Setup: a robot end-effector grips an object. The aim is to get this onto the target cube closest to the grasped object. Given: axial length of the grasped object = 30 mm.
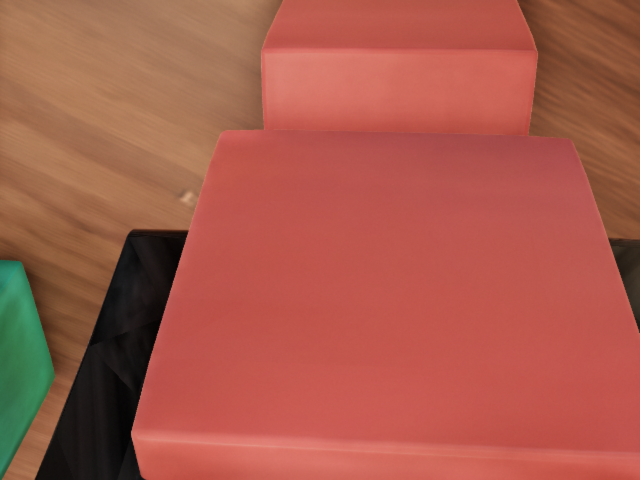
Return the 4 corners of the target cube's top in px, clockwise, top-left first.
(255, 46), (543, 49), (508, 287), (272, 278)

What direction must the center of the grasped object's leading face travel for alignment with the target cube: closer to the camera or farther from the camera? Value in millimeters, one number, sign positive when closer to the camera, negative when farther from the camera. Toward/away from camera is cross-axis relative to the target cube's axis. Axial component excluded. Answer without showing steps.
-0.3

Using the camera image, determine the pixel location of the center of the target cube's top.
(392, 177)

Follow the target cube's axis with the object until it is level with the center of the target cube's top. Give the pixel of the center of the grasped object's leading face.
(388, 174)

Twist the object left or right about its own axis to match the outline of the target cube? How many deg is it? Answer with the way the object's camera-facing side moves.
1 deg left

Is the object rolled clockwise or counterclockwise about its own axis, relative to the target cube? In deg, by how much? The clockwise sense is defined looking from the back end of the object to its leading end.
1 deg clockwise

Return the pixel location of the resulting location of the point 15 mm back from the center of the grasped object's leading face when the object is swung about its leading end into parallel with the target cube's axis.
(382, 366)

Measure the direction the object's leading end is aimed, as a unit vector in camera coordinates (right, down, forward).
[0.06, -0.67, 0.74]

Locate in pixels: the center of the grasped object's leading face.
(386, 255)

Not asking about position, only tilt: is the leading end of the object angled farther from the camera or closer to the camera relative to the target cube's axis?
closer

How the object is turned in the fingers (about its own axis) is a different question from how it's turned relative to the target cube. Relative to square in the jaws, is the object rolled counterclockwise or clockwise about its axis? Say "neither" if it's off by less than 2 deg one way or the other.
neither

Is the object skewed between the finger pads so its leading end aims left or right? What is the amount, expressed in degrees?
0 deg

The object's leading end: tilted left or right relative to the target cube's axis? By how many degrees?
1 deg left

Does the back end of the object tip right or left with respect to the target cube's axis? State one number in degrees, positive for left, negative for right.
-1

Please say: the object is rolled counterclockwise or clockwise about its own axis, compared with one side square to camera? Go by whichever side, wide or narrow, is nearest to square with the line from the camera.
clockwise

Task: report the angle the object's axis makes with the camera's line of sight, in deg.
43

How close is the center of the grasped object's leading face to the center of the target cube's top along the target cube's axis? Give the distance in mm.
15.7 mm
